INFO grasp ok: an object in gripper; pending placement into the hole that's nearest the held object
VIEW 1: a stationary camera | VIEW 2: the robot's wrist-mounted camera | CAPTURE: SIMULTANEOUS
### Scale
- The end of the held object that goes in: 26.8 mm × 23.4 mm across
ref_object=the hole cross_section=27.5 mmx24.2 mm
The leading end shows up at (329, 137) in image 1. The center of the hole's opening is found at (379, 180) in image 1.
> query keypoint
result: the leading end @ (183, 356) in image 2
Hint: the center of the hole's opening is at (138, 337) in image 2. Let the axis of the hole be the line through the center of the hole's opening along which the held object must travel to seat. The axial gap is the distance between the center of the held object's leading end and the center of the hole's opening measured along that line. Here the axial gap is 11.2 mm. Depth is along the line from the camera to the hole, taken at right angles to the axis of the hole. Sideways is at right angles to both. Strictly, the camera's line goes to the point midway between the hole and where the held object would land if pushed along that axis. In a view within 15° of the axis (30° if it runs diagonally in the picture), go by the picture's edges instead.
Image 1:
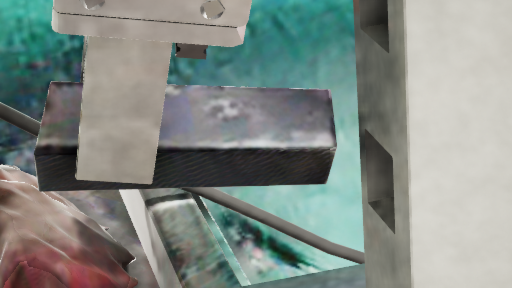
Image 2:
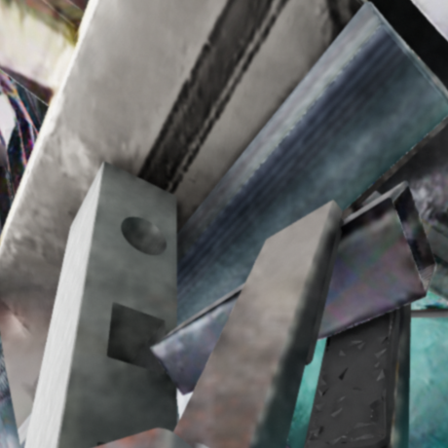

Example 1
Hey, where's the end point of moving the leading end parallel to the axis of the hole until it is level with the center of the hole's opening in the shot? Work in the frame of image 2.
(169, 371)
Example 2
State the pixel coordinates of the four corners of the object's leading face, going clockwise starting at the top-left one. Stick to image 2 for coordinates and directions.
(148, 347), (186, 319), (214, 364), (181, 397)
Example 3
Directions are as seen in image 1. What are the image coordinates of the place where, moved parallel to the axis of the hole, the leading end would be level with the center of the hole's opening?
(362, 131)
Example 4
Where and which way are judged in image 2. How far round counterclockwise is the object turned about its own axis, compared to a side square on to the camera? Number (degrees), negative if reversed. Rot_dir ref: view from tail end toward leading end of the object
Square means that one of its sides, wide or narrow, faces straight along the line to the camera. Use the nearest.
9
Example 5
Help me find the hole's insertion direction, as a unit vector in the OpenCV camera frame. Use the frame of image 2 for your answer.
[-0.52, 0.55, 0.66]
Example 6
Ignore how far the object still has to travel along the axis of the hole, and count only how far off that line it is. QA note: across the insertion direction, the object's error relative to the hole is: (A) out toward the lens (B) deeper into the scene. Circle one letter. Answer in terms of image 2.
A
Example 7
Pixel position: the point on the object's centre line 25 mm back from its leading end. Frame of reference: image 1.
(253, 137)
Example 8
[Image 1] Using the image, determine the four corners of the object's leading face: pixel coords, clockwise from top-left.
(333, 88), (337, 147), (326, 185), (322, 127)
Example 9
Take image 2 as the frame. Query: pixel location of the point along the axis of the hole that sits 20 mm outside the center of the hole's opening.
(161, 308)
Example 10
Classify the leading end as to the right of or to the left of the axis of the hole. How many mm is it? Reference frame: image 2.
18.3 mm right
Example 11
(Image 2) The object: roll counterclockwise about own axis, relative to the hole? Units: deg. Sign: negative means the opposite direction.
-39
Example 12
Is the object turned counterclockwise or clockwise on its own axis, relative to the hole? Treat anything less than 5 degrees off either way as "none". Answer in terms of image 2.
clockwise
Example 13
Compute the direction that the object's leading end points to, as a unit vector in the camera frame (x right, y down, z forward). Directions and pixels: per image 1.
[1.00, 0.00, 0.09]
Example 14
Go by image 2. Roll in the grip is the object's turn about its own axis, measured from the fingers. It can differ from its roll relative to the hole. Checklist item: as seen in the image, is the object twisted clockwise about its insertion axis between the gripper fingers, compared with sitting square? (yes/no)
Yes
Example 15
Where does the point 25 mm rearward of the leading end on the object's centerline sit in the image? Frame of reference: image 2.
(231, 331)
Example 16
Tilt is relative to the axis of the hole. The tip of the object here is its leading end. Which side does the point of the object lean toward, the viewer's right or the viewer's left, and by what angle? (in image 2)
The viewer's left, 14°
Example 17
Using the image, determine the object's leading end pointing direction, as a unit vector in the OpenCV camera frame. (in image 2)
[-0.69, 0.38, 0.62]
